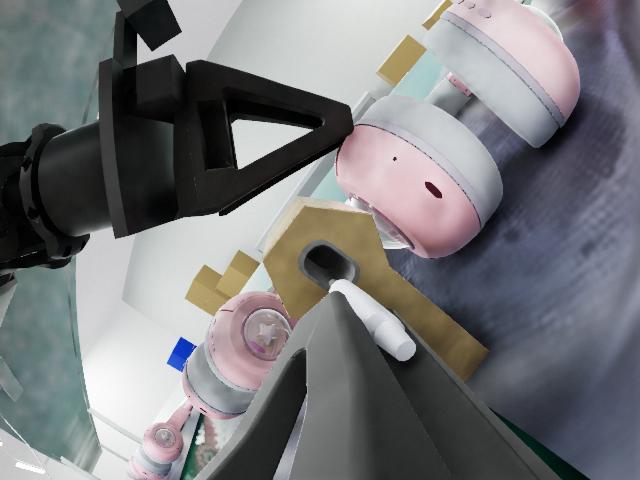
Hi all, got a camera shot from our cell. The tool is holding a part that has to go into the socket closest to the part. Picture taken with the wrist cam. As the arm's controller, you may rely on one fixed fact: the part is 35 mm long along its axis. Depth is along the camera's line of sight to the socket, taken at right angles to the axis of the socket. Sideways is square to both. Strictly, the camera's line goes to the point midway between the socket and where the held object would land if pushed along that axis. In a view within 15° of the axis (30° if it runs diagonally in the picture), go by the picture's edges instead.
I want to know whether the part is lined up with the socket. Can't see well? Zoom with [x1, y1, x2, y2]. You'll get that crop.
[230, 210, 420, 400]
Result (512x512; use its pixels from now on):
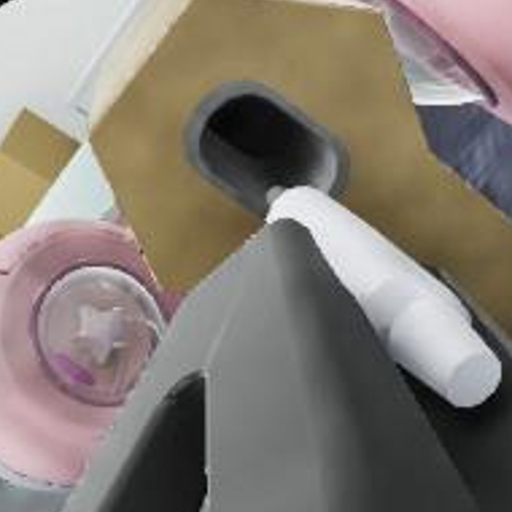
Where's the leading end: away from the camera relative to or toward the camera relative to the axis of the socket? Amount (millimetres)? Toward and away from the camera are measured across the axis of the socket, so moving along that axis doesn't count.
away, 5.7 mm
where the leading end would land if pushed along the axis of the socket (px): (294, 202)
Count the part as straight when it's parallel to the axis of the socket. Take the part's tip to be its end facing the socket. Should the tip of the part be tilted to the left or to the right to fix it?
The tip should be tilted to the right.
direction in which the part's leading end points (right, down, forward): [-0.25, -0.15, 0.96]
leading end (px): (299, 212)
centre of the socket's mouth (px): (269, 157)
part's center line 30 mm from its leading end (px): (441, 348)
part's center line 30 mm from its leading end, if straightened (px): (385, 373)
